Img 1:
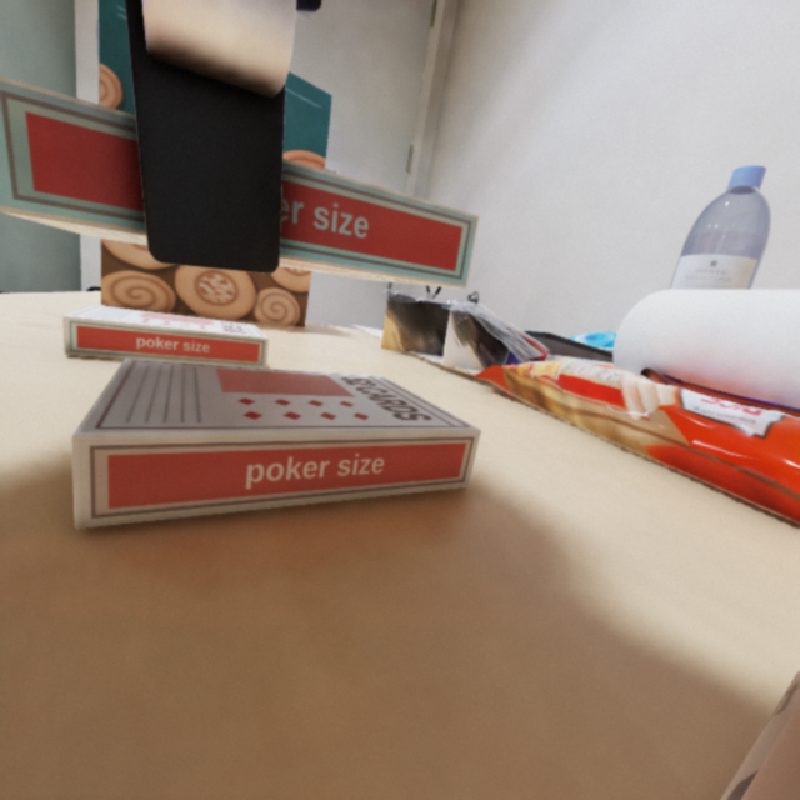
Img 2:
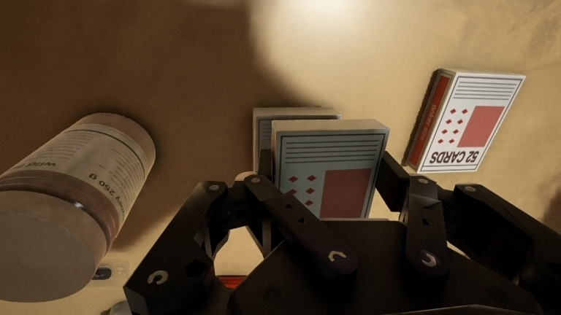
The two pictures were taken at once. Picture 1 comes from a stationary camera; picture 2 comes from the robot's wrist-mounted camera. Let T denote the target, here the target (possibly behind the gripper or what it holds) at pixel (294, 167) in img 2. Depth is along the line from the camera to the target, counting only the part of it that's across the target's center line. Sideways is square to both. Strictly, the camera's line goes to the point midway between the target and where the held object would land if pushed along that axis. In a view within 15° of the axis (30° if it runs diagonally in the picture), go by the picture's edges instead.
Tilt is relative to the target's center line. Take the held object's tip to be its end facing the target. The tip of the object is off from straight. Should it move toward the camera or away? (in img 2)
toward
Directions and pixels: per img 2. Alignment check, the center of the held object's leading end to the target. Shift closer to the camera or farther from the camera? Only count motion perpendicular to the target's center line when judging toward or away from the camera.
farther
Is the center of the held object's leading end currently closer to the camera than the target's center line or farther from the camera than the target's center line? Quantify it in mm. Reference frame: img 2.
closer, 5.5 mm
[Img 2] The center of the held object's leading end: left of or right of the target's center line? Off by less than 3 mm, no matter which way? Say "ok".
right
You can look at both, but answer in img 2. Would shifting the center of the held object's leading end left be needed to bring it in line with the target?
yes
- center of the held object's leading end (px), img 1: (267, 261)
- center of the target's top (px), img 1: (295, 392)
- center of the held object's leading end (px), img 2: (317, 182)
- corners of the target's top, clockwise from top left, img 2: (254, 115), (342, 114), (325, 207), (254, 213)
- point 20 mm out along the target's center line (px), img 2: (300, 181)
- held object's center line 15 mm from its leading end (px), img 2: (324, 195)
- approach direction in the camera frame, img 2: [-0.17, -0.49, 0.86]
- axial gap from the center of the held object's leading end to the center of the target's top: 35.3 mm
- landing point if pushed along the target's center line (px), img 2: (304, 157)
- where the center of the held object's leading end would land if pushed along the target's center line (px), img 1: (257, 384)
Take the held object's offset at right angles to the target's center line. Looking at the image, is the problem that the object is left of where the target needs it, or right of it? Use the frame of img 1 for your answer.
It's left of it.
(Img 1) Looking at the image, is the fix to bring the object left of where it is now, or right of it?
The fix is to bring it right.
